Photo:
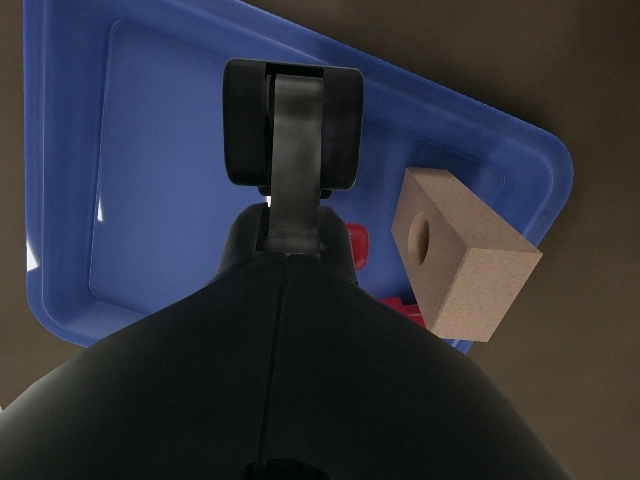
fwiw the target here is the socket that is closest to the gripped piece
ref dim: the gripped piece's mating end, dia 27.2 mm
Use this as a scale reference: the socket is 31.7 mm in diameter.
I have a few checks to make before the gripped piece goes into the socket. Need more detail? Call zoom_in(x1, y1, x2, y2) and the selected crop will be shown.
zoom_in(310, 160, 470, 320)
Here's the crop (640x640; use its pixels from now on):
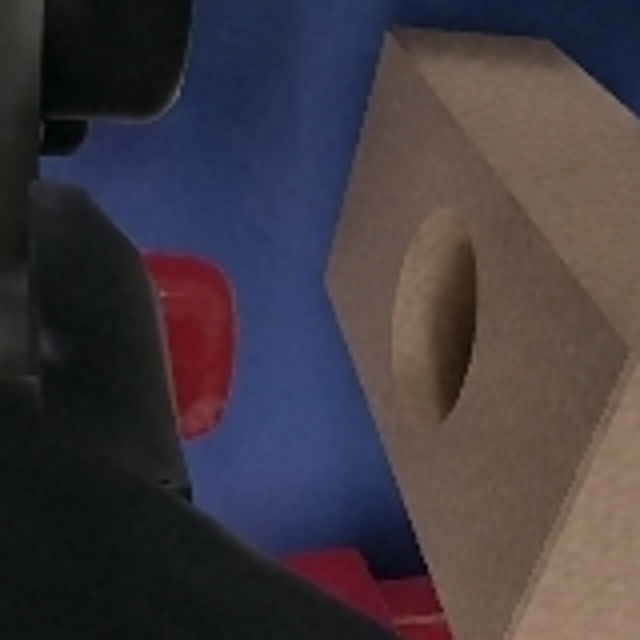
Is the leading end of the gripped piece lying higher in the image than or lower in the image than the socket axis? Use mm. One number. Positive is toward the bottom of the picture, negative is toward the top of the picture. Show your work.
Leading end at [224, 350], socket at [430, 319]
Gap along the axis ≈ 28.1 mm
Pushed straight in, it lands at [417, 367]
Its miss has a component of 48.2 px toward the bottom of the picture
Scale that way ≈ 7.01 px/mm
Offset = 48.2 / 7.01 = 6.9 mm
Answer: 6.9
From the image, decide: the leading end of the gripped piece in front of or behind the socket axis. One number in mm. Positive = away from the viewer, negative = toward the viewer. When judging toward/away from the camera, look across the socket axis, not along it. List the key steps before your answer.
Leading end at [224, 350], socket at [430, 319]
Gap along the axis ≈ 28.1 mm
Pushed straight in, it lands at [417, 367]
Its miss has a component of 8.7 px away from the viewer
Scale that way ≈ 2.54 px/mm
Offset = 8.7 / 2.54 = 3.4 mm
Answer: 3.4
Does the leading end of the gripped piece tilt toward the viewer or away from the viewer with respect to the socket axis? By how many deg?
Away, 1°
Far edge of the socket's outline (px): [393, 319]
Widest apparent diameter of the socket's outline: 226 px
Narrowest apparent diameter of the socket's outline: 83 px
